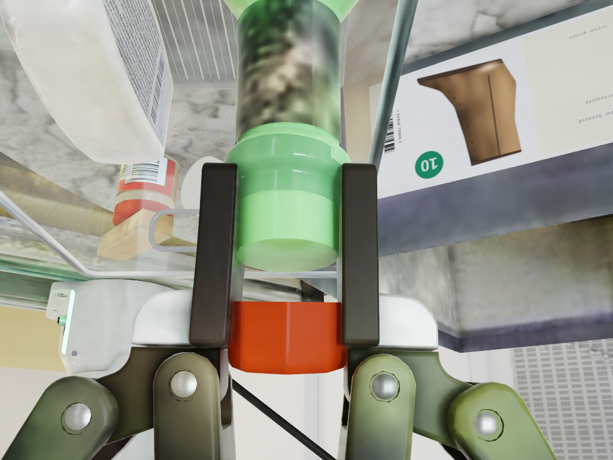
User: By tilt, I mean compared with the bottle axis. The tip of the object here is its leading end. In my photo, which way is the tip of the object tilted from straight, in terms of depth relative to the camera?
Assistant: Toward the camera
